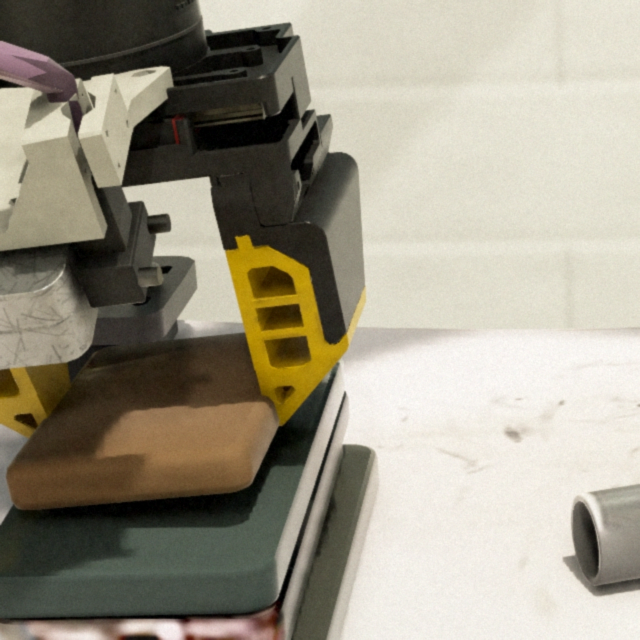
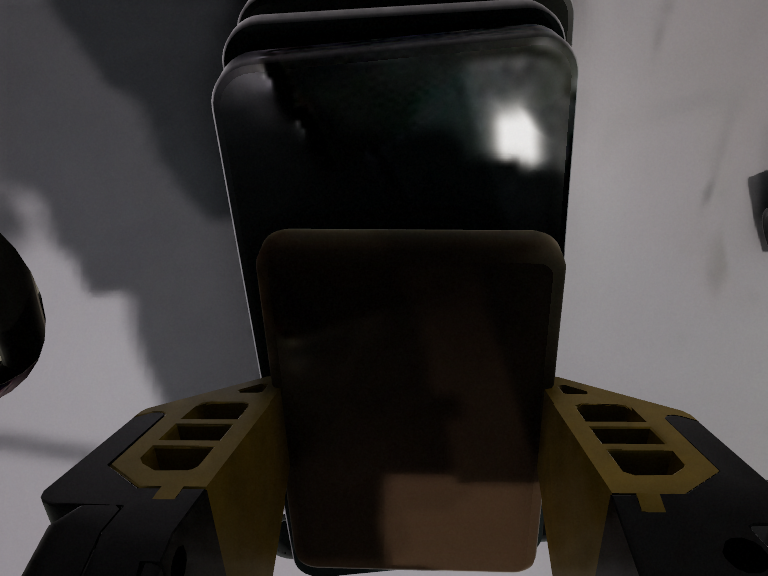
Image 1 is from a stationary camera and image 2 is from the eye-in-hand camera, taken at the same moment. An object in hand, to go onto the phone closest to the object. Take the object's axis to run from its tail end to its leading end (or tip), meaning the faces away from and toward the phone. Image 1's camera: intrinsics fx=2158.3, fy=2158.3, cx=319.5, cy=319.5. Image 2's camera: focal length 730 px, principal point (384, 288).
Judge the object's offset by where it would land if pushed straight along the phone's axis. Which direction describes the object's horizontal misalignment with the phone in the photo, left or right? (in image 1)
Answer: Left
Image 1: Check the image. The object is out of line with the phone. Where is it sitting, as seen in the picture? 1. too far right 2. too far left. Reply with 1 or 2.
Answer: 2
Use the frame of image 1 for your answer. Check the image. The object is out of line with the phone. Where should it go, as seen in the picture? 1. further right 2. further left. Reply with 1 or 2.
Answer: 1
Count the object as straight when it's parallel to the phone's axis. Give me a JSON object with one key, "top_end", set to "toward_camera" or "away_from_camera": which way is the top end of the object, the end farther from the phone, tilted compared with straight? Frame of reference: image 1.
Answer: {"top_end": "away_from_camera"}
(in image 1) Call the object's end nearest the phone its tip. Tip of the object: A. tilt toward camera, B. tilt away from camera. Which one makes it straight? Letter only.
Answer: B
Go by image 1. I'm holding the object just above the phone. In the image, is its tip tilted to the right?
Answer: Yes
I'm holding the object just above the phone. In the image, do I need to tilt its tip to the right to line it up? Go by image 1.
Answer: No
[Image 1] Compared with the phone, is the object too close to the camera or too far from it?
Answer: Too close
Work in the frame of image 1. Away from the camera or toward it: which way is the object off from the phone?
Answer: toward
